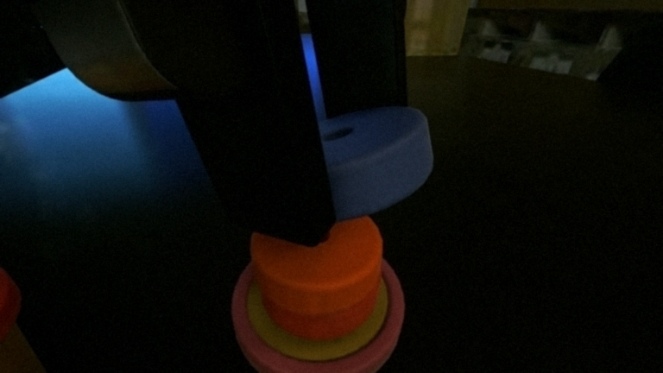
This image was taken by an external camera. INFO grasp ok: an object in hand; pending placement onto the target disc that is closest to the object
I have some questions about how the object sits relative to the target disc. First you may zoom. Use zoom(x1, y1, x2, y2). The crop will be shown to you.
zoom(180, 40, 500, 360)
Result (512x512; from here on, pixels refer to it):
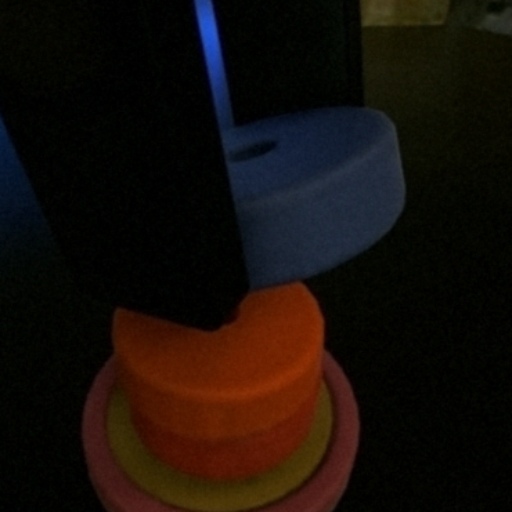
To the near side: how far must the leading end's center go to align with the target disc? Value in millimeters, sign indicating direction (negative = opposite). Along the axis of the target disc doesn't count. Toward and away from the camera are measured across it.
-4.5
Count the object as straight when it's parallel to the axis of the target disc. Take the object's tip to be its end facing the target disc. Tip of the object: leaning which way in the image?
Right
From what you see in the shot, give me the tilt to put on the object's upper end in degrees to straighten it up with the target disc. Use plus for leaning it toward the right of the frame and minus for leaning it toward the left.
19°
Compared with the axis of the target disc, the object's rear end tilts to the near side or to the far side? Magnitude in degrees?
5° to the far side
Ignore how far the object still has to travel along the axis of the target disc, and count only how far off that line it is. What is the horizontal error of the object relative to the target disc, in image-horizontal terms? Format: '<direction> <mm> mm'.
right 7.6 mm
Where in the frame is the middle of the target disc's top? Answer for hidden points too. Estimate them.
[220, 310]
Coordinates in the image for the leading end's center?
[272, 222]
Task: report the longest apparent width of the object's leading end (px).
267
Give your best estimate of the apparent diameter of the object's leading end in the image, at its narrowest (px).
111
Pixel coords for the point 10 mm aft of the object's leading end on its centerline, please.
[252, 157]
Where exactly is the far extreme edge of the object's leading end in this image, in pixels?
[272, 178]
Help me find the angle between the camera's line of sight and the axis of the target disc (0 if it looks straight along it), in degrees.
49
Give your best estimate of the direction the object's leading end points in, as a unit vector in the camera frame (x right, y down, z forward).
[0.29, 0.86, 0.41]
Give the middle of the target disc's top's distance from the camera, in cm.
8.3 cm
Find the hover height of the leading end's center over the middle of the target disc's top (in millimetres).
21.0
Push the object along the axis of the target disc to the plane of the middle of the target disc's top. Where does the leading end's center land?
[263, 330]
